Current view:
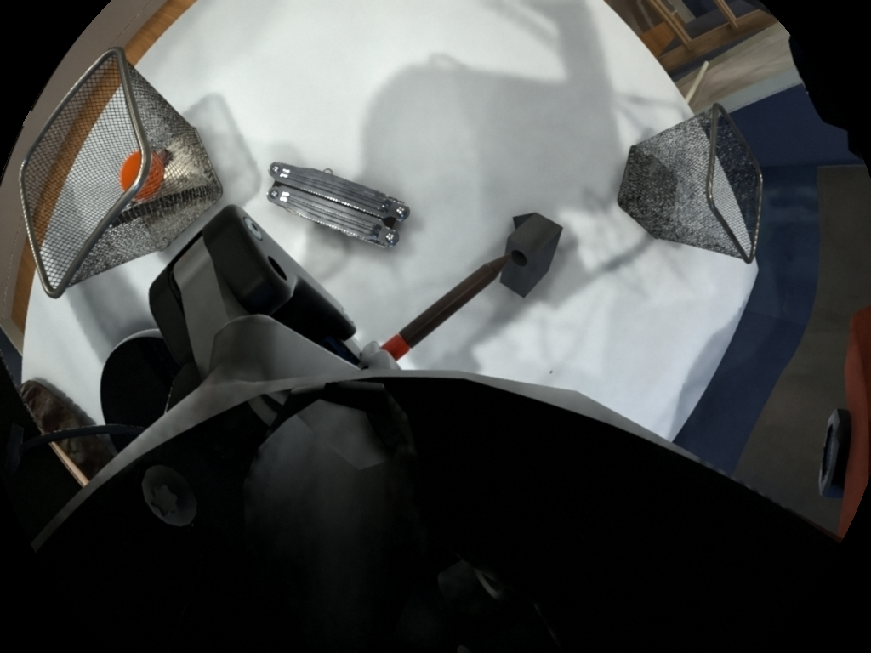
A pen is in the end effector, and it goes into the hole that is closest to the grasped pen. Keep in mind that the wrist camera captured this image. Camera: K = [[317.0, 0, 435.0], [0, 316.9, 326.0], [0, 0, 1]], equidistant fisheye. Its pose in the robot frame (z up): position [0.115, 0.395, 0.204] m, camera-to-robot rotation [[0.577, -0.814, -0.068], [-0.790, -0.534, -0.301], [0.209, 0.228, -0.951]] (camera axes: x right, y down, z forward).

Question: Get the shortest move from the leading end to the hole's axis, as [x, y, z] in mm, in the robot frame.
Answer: [-5.1, -6.6, -7.3]

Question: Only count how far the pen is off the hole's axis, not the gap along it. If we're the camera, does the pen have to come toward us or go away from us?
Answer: away from us

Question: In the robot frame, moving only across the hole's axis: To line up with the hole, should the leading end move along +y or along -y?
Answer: -y

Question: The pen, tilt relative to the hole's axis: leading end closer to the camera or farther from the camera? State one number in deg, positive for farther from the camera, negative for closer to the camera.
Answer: -8.6

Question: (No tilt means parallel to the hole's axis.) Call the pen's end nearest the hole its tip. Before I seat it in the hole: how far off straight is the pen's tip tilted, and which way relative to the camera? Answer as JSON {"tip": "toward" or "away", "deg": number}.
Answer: {"tip": "toward", "deg": 8.6}

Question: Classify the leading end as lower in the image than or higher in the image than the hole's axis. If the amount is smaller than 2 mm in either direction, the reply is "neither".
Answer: higher

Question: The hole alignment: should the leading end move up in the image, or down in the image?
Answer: down

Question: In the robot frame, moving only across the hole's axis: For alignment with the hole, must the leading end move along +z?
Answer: no

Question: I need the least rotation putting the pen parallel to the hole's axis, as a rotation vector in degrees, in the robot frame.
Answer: [3, 9, 0]

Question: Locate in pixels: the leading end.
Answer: (510, 254)

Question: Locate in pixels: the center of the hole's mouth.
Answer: (518, 258)

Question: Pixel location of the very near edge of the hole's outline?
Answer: (523, 253)

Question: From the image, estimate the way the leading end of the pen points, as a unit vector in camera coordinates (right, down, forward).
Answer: [0.75, -0.62, 0.21]

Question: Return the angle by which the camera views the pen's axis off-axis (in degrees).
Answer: 58.9°

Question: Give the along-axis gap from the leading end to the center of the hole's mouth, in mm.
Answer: 10.8 mm

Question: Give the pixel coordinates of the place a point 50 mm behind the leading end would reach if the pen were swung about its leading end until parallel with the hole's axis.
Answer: (450, 310)

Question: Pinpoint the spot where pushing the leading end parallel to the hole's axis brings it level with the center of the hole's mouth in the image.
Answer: (521, 244)
